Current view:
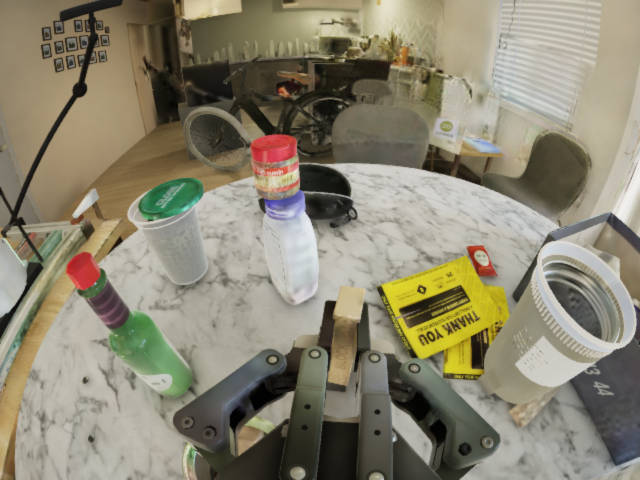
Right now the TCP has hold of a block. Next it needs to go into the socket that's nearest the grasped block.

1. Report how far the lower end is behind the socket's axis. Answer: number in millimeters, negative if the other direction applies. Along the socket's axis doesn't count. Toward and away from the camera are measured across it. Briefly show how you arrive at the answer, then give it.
Lower end at (340,370), socket at (336,374)
Gap along the axis ≈ 17.4 mm
Pushed straight in, it lands at (339,379)
Its miss has a component of 4.7 px toward the viewer
Scale that way ≈ 1.11 px/mm
Offset = 4.7 / 1.11 = 4.2 mm
=> -4.2

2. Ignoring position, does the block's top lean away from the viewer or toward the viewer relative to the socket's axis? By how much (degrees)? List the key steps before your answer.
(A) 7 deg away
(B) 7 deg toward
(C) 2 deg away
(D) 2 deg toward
Lower end at (340,370)
50 mm back along its center line: (346,329)
If it were straight, that would be at (345,338)
The difference has a component of 8.6 px away from the viewer
At about 1.38 px/mm, that's 8.6 / 1.38 = 6.2 mm
Its top leans asin(6.2 / 50) = 7° that way, so its lower end points toward the viewer
=> A

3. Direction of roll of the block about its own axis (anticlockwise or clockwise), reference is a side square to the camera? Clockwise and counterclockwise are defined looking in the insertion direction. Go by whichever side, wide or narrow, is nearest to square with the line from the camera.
Clockwise

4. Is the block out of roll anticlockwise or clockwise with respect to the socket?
Clockwise

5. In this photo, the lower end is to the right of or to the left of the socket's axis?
Right

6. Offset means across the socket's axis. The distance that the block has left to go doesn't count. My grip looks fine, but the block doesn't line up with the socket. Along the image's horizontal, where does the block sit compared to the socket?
To the right of it.

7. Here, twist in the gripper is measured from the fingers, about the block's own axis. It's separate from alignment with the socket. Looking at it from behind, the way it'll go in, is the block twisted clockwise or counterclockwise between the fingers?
clockwise

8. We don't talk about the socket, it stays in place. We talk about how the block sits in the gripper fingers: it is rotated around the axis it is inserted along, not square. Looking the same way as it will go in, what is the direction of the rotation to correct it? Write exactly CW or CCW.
CCW
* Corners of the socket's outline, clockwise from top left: (325,356), (350,358), (347,392), (321,389)
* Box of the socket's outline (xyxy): [321, 356, 350, 392]
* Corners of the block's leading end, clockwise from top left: (334,356), (352,359), (347,386), (327,382)
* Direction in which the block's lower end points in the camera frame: [-0.02, 0.84, 0.54]
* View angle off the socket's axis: 23 deg
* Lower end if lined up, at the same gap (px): (337,365)
